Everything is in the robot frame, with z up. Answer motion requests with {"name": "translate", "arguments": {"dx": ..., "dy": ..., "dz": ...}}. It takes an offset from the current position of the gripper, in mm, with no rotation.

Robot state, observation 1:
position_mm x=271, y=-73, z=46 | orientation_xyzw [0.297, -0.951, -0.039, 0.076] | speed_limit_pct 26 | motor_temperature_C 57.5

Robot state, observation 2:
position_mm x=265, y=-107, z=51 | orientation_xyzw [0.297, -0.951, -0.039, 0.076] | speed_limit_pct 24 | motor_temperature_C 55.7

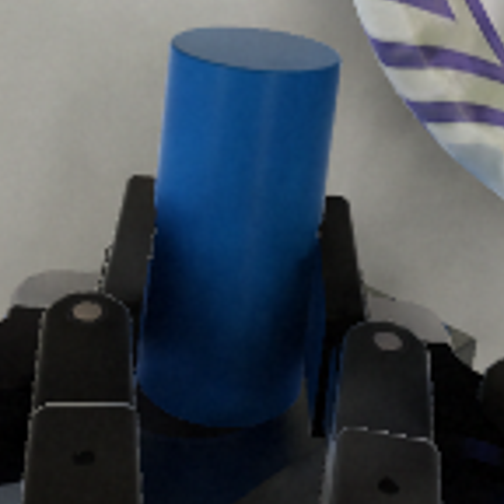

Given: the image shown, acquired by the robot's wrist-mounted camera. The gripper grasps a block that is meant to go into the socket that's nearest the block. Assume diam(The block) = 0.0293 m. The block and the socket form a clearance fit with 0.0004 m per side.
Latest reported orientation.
[0.297, -0.951, -0.039, 0.076]

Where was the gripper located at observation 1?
x=271, y=-73, z=46
